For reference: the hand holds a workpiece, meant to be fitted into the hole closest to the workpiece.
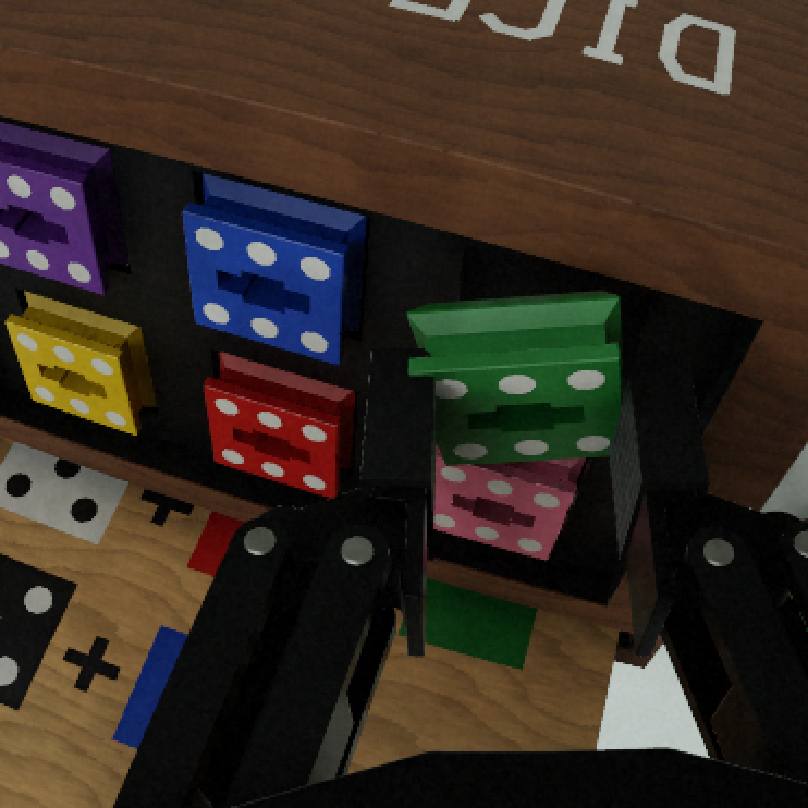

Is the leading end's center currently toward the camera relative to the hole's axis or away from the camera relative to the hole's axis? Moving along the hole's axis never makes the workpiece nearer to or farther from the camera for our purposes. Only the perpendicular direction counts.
toward
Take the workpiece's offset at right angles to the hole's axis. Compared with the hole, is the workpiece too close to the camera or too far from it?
Too close
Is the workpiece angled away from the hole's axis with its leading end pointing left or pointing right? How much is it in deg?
14° left
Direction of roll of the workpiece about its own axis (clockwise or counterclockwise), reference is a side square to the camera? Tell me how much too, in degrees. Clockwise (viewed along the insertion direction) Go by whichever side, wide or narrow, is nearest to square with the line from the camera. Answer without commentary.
6° counterclockwise
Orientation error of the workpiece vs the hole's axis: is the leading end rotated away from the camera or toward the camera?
toward
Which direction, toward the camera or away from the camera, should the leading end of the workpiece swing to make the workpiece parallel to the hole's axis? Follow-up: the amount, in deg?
6° away
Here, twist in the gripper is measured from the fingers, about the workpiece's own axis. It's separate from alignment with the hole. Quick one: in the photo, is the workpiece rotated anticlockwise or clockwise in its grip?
It's rotated anticlockwise in its grip.
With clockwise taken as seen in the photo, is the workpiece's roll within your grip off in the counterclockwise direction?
Yes
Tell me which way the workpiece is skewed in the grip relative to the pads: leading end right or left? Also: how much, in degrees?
0°
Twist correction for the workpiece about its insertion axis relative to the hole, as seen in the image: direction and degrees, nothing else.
clockwise 15°
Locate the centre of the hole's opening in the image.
[543, 333]
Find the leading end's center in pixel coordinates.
[523, 345]
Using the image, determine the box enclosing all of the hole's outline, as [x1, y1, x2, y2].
[443, 242, 659, 413]
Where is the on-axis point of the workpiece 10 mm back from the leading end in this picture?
[524, 411]
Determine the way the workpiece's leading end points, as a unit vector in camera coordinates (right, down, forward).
[0.00, -0.83, 0.56]
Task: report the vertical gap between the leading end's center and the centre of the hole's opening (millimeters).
13
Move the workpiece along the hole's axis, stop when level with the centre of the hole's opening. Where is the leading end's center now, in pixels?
[543, 278]
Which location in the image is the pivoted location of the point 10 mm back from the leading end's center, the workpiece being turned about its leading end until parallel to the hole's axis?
[506, 403]
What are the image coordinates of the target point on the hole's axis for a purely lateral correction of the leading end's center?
[525, 399]
